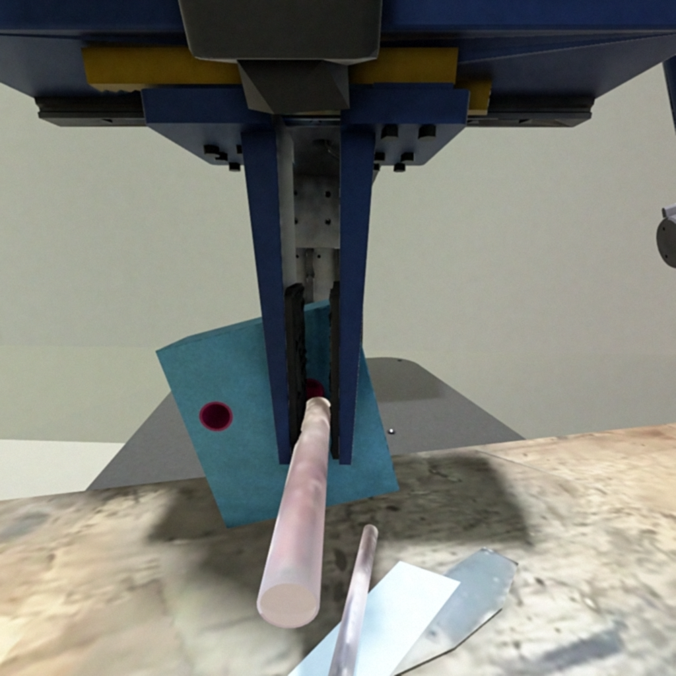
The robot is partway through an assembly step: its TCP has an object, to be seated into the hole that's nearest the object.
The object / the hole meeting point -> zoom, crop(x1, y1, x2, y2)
crop(250, 350, 380, 480)
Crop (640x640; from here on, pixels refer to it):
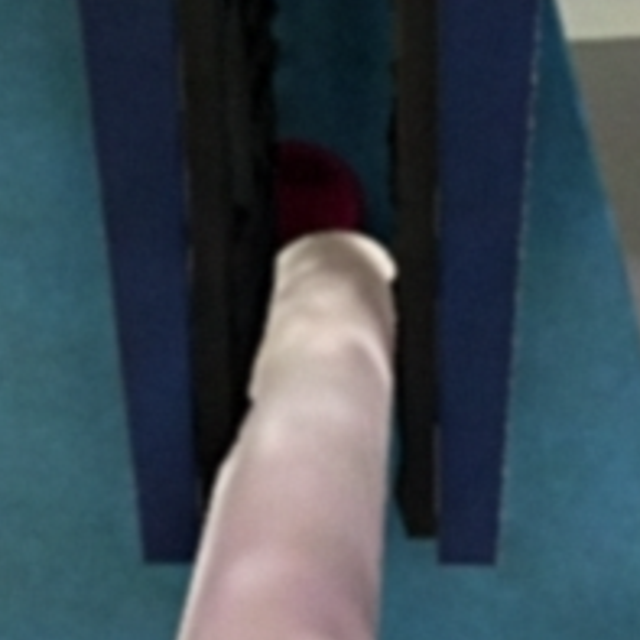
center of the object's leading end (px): (331, 287)
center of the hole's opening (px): (282, 214)
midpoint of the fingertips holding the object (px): (334, 424)
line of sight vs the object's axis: 26.6°
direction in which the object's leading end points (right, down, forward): [0.01, -0.24, 0.97]
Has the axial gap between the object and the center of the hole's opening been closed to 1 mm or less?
no
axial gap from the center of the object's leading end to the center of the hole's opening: 0.0058 m
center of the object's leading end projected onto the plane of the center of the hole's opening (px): (336, 256)
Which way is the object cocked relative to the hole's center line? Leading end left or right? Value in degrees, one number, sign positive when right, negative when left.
-0.5
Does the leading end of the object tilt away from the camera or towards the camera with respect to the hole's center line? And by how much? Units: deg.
1.1° towards
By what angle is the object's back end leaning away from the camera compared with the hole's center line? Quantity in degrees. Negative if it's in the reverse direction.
1.1
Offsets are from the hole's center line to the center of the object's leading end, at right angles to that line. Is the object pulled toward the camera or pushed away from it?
pushed
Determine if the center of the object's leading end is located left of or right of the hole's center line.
right
